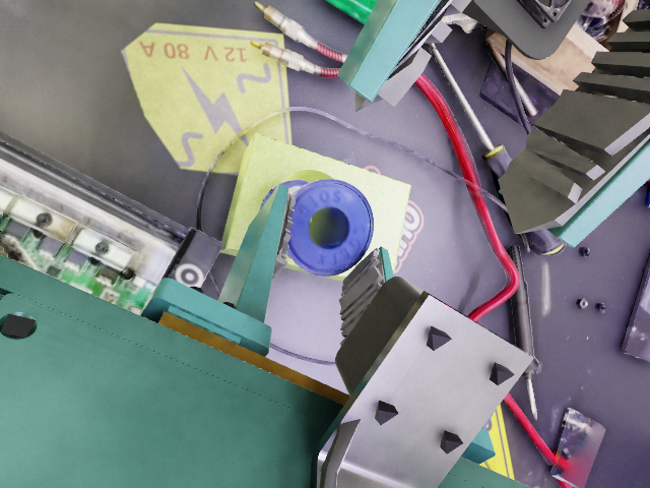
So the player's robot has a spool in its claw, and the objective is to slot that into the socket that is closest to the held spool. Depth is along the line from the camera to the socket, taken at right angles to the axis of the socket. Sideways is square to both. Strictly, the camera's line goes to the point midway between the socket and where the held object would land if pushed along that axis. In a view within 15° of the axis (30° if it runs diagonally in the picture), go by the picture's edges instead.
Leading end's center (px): (296, 217)
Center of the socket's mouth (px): (312, 207)
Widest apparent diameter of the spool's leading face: 75 px
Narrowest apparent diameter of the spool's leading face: 72 px
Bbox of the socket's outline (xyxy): [274, 169, 347, 245]
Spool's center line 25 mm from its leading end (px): (309, 222)
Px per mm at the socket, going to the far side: 1.7
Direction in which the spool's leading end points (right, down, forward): [-0.31, -0.15, 0.94]
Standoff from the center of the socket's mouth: 8.7 mm
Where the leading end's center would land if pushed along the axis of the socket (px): (292, 219)
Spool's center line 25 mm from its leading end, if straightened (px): (310, 211)
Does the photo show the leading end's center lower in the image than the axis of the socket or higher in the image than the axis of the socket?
Lower
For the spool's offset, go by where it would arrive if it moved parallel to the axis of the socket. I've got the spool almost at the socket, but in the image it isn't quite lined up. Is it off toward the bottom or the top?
bottom
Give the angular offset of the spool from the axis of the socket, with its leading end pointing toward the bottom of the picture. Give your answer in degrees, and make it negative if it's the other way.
-11
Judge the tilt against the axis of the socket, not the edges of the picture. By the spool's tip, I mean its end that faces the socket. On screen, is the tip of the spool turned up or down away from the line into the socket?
up
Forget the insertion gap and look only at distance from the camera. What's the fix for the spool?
Move it away from the camera.
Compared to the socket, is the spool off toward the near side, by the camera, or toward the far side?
Toward the near side, 13.3 mm.
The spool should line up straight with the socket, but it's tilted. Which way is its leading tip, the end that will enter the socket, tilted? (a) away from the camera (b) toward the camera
a
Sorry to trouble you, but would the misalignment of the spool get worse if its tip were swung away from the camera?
Yes
